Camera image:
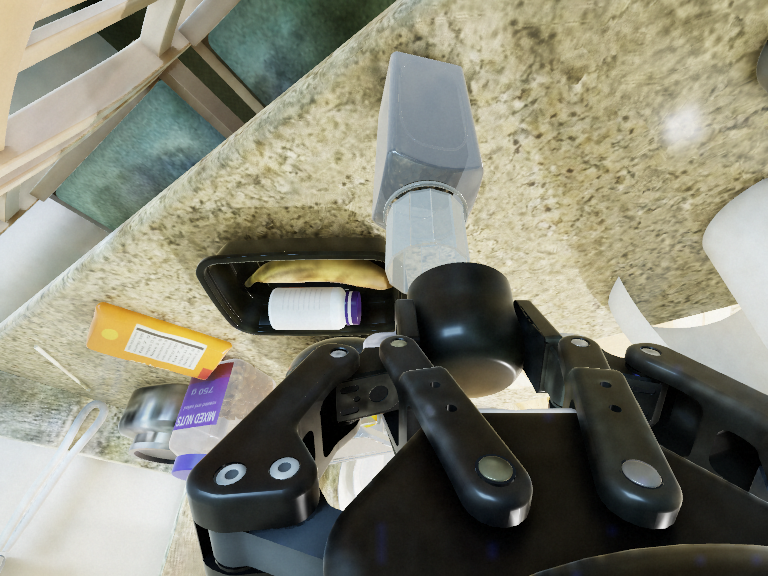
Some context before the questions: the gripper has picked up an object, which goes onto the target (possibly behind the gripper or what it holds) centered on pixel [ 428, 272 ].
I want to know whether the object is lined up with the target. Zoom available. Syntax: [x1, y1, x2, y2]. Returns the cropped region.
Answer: [340, 200, 590, 450]
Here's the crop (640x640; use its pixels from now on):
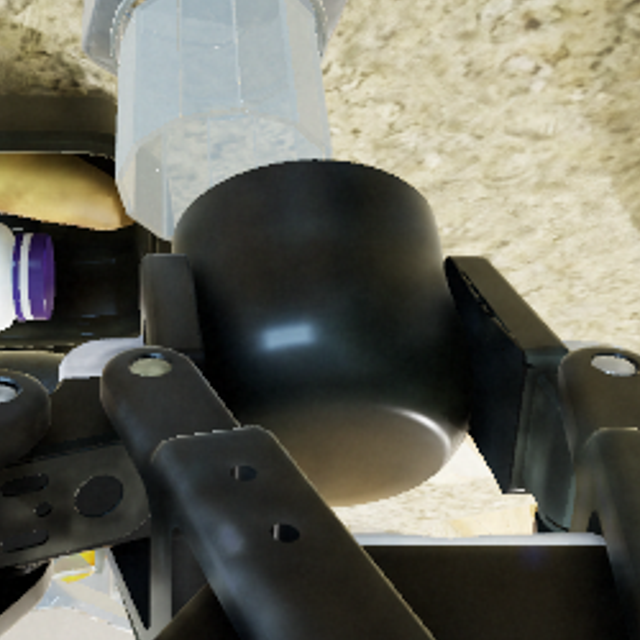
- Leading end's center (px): [302, 245]
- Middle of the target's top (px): [225, 184]
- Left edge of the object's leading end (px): [172, 254]
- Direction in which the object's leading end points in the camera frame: [0.04, -0.79, 0.61]
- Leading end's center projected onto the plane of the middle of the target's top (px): [296, 189]
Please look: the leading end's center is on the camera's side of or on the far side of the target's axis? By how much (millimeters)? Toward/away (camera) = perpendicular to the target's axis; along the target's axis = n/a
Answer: 3.2 mm to the far side
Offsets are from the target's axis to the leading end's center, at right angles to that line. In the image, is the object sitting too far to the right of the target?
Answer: Yes
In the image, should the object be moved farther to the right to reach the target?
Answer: No
